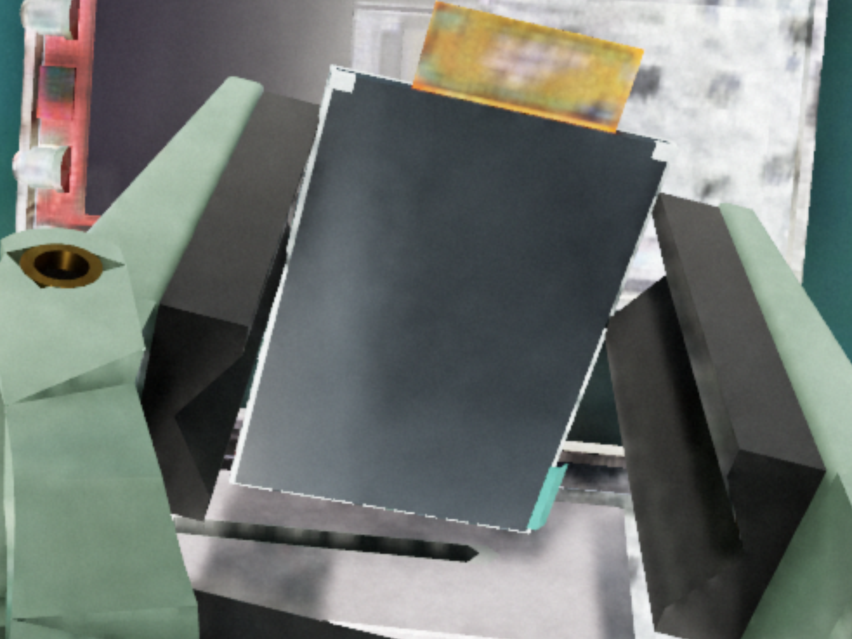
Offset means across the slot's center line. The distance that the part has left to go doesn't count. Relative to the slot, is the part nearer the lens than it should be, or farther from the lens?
Nearer
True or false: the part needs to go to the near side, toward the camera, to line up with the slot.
False
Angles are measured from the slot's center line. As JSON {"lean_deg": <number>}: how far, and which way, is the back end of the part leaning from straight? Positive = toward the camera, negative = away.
{"lean_deg": -4.7}
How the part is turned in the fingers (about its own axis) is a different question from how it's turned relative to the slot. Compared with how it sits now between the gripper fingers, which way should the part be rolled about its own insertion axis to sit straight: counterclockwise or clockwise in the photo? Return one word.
clockwise
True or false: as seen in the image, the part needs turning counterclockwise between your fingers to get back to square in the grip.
False
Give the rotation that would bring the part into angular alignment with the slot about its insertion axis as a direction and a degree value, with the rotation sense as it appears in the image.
clockwise 8.9 deg
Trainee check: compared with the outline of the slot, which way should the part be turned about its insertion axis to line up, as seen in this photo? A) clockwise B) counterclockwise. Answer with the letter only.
A
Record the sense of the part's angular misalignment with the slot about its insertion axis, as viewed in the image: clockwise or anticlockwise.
anticlockwise
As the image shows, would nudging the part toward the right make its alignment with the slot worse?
Yes
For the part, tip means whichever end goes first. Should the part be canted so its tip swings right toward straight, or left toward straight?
Right
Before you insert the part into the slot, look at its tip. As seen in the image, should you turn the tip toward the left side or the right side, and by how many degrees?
The right side, 12.9 degrees
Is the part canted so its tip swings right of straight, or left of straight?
Left
